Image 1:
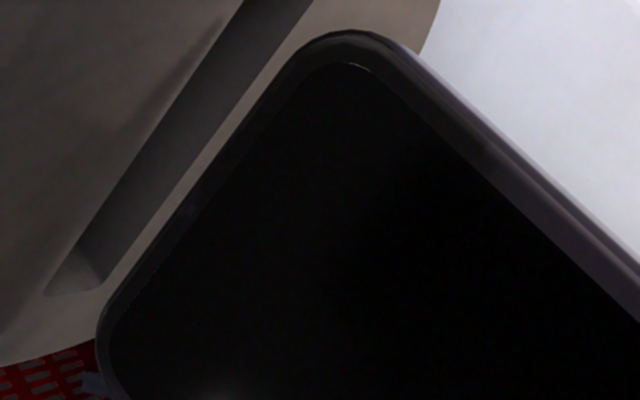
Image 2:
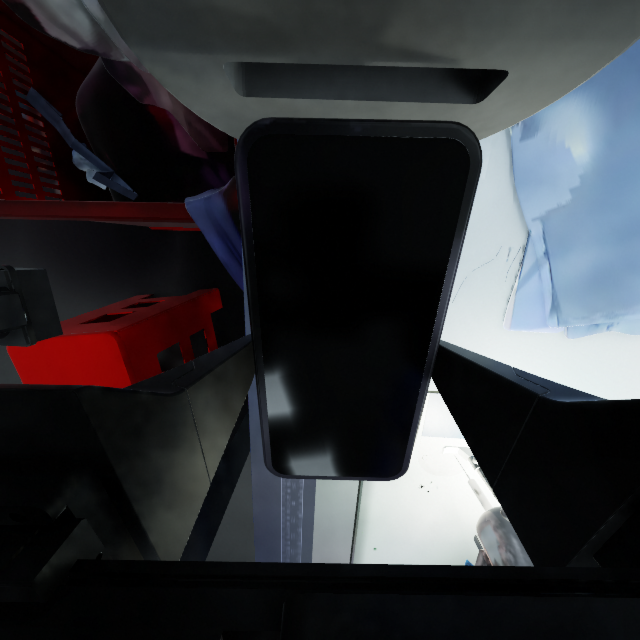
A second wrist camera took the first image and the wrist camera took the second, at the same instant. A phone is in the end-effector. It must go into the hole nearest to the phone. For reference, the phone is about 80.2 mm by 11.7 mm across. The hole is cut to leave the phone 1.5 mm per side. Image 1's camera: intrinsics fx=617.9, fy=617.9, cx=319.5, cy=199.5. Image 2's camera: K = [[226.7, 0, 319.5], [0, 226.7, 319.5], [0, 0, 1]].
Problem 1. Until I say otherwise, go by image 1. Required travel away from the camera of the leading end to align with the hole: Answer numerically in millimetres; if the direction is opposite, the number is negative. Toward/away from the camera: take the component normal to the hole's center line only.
1
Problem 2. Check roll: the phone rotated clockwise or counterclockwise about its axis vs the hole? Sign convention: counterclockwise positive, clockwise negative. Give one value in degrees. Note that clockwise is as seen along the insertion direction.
-1
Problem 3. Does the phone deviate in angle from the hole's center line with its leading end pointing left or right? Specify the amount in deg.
4° left
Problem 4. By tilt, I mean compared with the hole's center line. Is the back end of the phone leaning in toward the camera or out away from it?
away
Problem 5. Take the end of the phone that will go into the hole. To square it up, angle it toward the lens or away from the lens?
Away from the lens
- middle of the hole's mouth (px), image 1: (176, 144)
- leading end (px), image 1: (203, 190)
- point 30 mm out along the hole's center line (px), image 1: (273, 271)
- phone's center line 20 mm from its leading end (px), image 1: (278, 275)
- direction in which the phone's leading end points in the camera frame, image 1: [-0.67, -0.70, 0.26]
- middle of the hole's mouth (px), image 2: (361, 84)
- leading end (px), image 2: (358, 124)
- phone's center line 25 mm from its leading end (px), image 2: (352, 210)
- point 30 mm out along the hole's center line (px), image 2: (354, 191)
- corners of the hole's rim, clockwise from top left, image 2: (219, 61), (514, 69), (479, 104), (238, 96)
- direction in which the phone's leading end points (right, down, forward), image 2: [0.02, -0.93, -0.37]
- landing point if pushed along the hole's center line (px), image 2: (361, 80)
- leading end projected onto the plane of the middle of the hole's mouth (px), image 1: (169, 145)
